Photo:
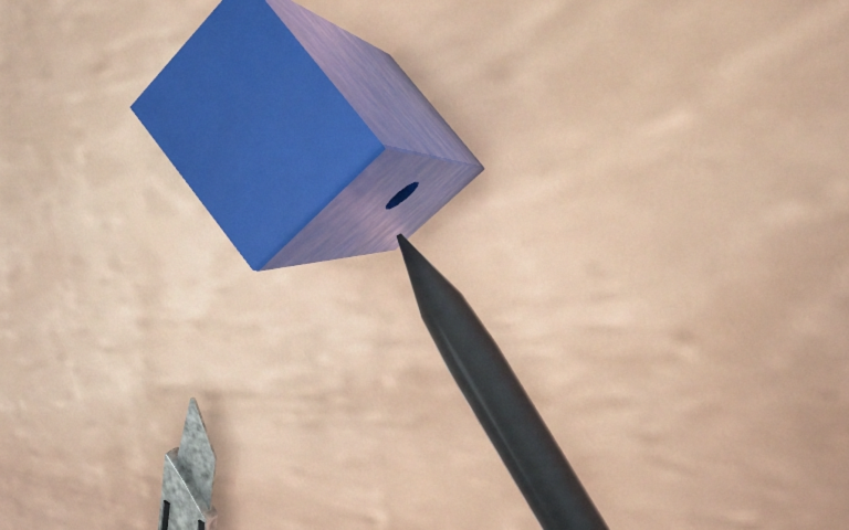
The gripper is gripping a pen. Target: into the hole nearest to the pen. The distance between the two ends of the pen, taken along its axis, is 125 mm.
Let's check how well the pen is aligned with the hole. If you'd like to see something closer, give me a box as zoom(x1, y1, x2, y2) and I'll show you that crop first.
zoom(260, 110, 530, 380)
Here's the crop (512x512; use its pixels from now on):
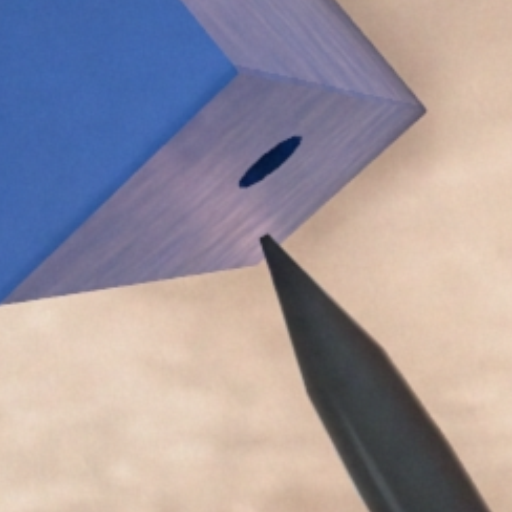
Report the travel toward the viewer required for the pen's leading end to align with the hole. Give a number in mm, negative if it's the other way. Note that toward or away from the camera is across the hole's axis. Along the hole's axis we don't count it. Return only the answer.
-3.8
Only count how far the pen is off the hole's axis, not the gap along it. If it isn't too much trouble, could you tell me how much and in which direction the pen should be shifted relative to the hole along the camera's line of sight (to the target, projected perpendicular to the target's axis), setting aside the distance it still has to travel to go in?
3.8 mm away from the camera
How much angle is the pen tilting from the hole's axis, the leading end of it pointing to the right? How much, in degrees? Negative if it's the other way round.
7
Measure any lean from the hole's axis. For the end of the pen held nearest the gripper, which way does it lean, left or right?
left
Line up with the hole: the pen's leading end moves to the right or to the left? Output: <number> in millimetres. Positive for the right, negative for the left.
4.7
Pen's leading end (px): x=263, y=236
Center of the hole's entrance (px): x=270, y=162
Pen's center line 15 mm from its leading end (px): x=350, y=381
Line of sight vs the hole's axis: 76°
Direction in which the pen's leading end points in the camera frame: [-0.51, -0.85, 0.16]
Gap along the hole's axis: 5.9 mm
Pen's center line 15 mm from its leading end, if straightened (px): x=369, y=368
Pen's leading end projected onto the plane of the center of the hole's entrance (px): x=223, y=186
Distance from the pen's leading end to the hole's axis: 6.0 mm
